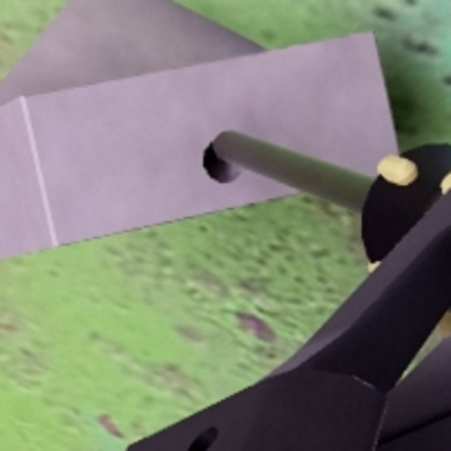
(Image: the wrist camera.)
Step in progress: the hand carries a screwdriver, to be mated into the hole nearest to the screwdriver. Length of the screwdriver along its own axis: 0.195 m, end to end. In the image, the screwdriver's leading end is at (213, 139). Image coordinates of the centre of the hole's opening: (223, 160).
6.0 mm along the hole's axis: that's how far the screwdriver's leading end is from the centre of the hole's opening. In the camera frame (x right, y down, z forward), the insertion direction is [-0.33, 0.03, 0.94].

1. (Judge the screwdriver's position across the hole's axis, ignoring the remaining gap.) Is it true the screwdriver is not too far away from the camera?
Yes
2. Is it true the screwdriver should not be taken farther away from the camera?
No
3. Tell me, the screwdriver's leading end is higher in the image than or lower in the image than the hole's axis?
higher
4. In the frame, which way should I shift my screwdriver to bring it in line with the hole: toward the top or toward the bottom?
bottom
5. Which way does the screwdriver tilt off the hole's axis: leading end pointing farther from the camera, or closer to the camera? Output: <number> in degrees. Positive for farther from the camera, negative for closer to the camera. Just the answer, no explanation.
9
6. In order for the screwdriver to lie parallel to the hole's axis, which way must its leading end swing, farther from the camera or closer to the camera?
closer
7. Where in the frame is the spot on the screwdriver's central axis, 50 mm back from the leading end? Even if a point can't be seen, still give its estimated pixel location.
(303, 173)
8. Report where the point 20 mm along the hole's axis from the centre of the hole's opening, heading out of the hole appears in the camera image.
(265, 148)
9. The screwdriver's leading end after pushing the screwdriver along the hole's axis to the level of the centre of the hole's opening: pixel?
(201, 143)
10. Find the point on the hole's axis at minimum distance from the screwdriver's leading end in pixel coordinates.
(235, 157)
